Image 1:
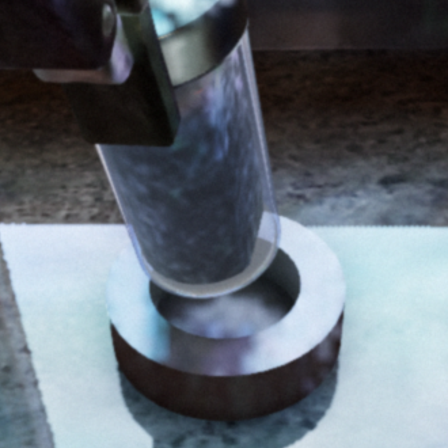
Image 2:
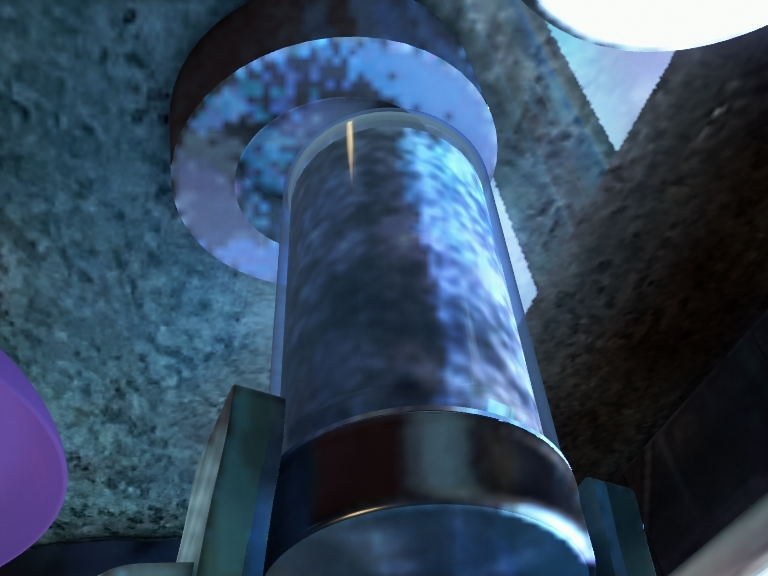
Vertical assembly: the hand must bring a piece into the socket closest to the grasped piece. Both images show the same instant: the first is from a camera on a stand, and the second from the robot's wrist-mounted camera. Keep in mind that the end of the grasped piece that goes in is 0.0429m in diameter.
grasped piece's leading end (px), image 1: (209,244)
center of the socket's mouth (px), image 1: (224,282)
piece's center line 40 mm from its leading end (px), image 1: (183,148)
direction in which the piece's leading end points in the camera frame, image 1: [0.19, 0.60, 0.78]
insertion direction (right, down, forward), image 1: [0.05, 0.73, 0.69]
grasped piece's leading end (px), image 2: (386,193)
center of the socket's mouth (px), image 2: (339,181)
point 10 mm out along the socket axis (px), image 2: (346,213)
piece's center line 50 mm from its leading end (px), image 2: (402,365)
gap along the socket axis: 7.8 mm
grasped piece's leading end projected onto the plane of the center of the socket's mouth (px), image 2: (379,168)
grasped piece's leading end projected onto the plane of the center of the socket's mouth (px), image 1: (210,263)
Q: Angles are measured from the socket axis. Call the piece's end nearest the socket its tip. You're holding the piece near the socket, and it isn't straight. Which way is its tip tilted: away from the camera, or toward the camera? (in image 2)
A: away
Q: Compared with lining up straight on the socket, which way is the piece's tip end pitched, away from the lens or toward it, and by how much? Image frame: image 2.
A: Away from the lens, 10.1°
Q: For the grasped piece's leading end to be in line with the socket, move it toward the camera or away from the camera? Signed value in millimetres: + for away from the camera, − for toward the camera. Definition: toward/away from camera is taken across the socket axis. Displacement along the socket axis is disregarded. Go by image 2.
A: 1.0
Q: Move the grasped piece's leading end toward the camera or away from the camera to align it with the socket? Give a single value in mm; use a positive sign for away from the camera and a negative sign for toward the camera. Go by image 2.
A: 1.0
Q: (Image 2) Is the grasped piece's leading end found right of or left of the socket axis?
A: right
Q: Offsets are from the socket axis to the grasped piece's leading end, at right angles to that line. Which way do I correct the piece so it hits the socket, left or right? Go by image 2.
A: left
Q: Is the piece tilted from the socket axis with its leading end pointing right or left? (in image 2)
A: right
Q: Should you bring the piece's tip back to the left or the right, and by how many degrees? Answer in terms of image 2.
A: The left, 5.7°
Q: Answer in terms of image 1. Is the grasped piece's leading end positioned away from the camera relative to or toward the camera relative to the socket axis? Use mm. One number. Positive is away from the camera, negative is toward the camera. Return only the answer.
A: 8.4
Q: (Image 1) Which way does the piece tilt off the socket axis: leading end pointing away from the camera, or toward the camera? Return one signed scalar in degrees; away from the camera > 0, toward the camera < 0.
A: 8.6
